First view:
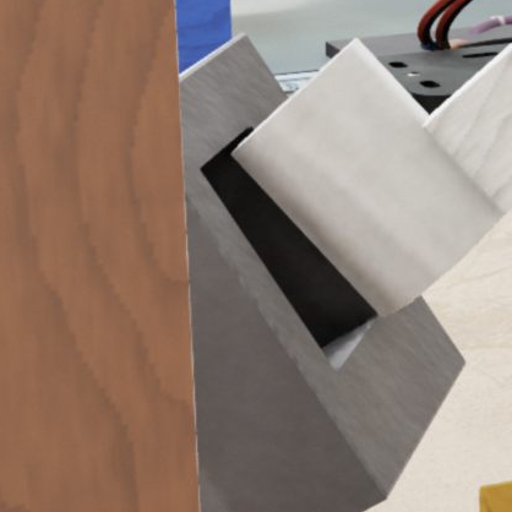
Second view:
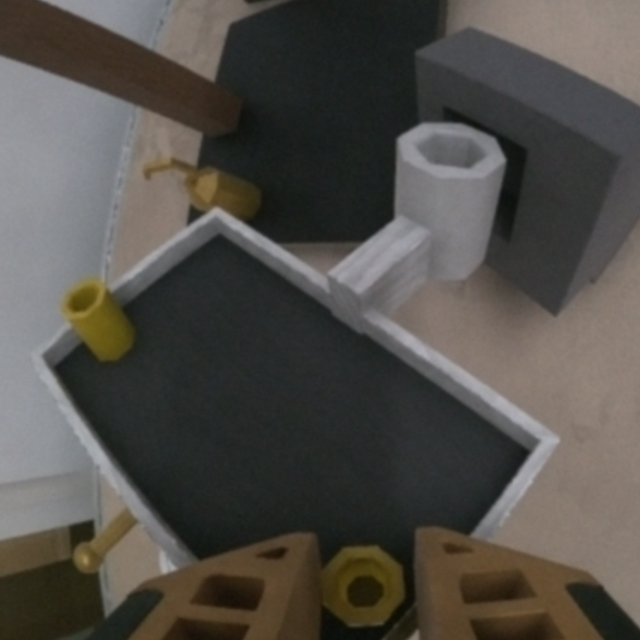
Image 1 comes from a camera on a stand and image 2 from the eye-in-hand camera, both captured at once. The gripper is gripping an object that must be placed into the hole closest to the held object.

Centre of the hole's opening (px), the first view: x=292, y=244
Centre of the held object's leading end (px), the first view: x=311, y=228
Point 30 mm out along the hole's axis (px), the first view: x=421, y=166
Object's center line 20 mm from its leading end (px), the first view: x=389, y=160
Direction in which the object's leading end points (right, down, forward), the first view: [-0.68, 0.65, 0.35]
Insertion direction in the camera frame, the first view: [-0.74, 0.50, 0.45]
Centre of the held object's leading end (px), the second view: x=469, y=182
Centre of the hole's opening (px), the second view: x=479, y=177
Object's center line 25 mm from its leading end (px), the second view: x=426, y=217
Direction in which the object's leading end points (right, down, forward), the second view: [0.65, -0.64, 0.40]
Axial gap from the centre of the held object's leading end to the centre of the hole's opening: 5.2 mm
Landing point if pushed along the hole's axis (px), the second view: x=479, y=175
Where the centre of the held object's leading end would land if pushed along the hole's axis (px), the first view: x=290, y=241

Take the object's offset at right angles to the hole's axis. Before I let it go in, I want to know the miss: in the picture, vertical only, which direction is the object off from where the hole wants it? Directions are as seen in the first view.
Up

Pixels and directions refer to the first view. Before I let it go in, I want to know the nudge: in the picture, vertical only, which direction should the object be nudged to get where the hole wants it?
Down

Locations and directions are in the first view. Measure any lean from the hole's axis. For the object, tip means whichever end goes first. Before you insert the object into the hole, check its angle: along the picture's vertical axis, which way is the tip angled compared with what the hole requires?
Down

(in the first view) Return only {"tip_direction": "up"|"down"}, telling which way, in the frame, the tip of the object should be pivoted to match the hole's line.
{"tip_direction": "up"}

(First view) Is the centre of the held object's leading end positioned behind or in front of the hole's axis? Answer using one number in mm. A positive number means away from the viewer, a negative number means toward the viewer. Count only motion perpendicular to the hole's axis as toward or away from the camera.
-0.2

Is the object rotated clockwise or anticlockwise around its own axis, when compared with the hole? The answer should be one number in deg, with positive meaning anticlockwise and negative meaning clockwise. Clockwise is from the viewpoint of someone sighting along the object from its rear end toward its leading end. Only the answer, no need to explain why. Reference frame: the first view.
1

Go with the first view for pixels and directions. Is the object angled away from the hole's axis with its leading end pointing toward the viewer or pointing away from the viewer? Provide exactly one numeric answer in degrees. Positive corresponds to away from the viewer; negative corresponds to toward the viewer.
-5

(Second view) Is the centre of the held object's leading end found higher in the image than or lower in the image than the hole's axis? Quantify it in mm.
0.4 mm higher

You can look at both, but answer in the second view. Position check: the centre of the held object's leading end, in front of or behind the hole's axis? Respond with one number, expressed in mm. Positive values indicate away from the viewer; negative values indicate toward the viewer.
-0.5
